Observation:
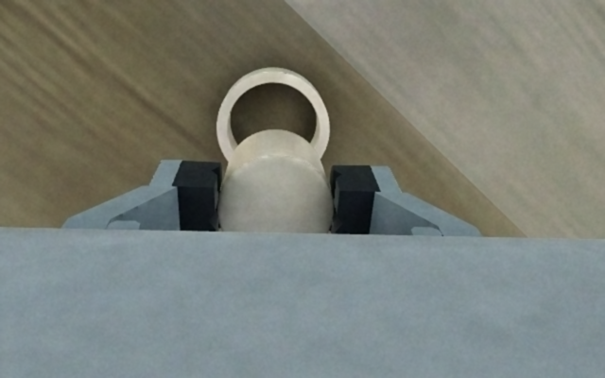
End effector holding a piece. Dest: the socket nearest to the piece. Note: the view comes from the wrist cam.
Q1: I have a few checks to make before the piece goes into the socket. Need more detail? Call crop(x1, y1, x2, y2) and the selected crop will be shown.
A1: crop(190, 50, 390, 250)
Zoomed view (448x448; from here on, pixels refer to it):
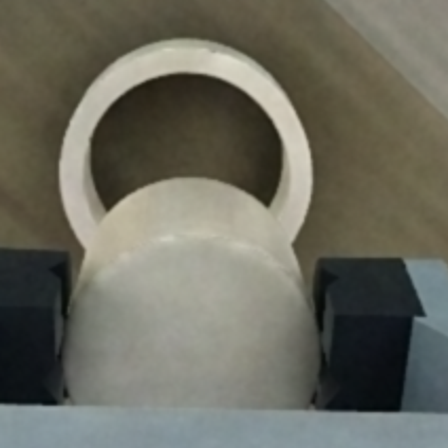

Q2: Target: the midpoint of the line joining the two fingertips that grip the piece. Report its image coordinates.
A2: [192, 303]

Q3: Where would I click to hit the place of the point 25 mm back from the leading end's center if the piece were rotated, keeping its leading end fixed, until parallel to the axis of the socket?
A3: [189, 348]

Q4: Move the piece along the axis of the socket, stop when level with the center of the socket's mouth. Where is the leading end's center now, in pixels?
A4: [190, 225]

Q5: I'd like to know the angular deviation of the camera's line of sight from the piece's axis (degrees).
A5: 18°

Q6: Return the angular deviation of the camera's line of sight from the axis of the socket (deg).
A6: 13°

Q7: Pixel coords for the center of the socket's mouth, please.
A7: [186, 178]

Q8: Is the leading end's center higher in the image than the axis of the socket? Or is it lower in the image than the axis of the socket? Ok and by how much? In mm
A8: Lower, 7.6 mm

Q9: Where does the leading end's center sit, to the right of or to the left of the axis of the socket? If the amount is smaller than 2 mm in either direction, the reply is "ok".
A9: ok

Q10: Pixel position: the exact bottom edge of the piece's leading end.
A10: [192, 379]

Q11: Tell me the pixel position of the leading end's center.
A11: [190, 281]
